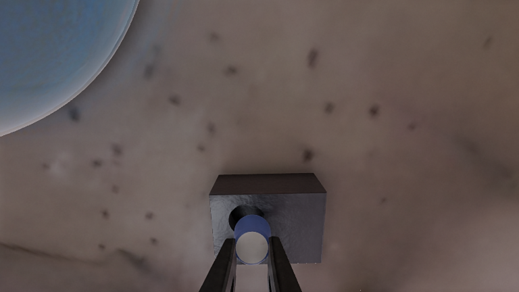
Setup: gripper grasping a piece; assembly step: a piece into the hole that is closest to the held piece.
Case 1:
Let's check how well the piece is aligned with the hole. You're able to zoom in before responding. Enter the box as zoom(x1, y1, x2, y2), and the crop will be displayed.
zoom(200, 180, 300, 280)
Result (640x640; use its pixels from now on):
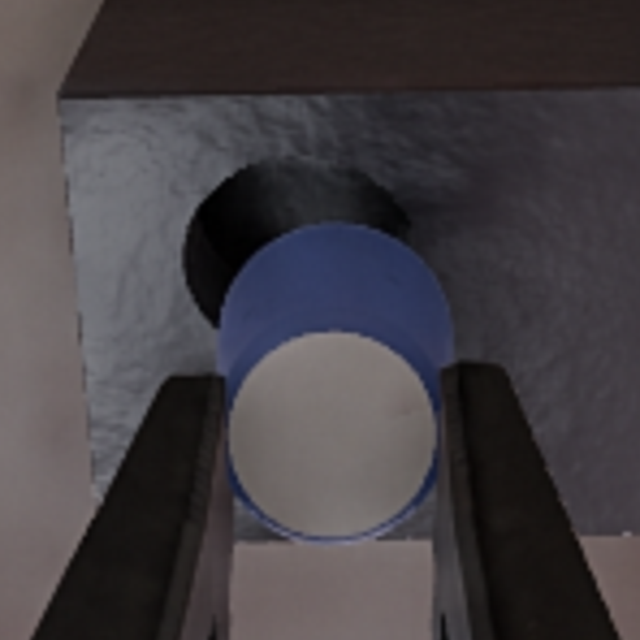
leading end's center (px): (335, 337)
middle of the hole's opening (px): (299, 261)
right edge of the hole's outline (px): (416, 268)
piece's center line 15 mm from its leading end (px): (332, 431)
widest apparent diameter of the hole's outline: 235 px
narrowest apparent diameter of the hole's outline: 204 px
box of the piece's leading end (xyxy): [219, 221, 451, 452]
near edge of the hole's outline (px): (306, 156)
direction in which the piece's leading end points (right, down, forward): [-0.02, -0.02, 1.00]
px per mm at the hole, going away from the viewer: 9.7
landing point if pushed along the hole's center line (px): (338, 283)
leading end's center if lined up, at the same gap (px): (295, 313)
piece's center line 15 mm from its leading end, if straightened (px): (329, 476)

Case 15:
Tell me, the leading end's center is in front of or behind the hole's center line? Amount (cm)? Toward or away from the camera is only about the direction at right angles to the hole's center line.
behind, 0.20 cm

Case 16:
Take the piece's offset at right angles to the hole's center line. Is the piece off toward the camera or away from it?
away

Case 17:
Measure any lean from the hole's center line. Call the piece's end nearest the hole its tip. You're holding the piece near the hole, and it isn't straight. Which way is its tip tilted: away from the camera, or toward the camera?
away

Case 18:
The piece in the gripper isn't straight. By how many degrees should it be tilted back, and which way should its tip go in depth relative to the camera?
14°, tip toward the camera
